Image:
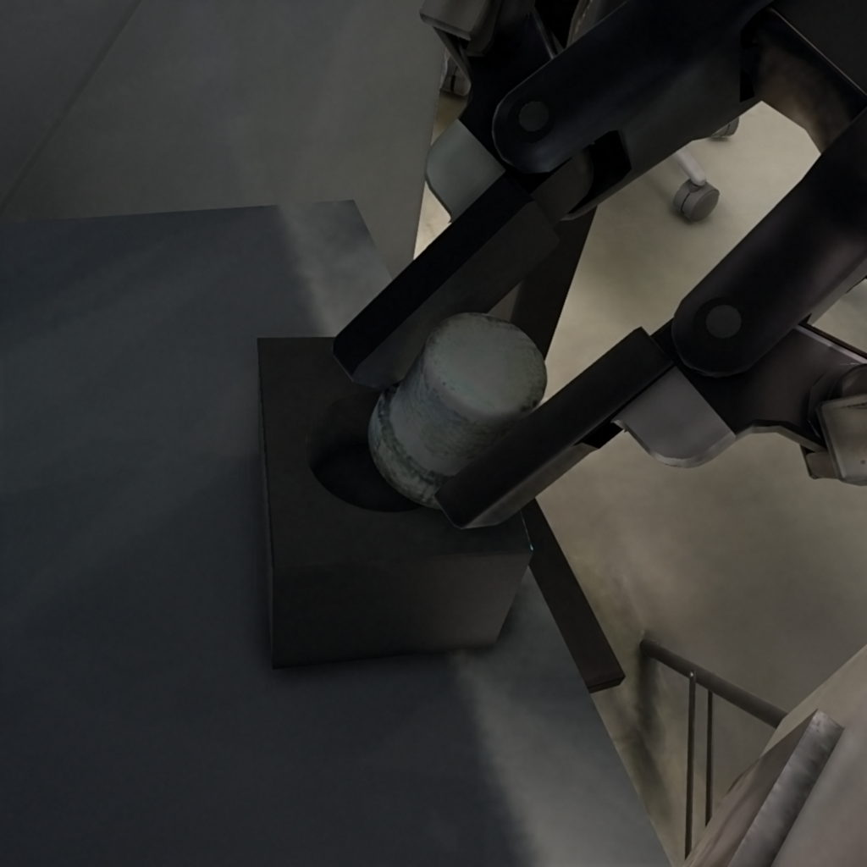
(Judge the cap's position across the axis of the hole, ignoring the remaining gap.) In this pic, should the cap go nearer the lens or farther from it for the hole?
Farther

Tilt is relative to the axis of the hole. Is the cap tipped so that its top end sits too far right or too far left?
right

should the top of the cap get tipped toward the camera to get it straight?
no

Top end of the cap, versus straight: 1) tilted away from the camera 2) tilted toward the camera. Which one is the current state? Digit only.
2

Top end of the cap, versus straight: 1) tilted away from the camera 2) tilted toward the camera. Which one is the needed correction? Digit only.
1

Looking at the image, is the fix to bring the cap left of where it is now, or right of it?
The fix is to bring it left.

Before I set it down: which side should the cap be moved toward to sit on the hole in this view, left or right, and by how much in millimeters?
Left, 9 millimeters
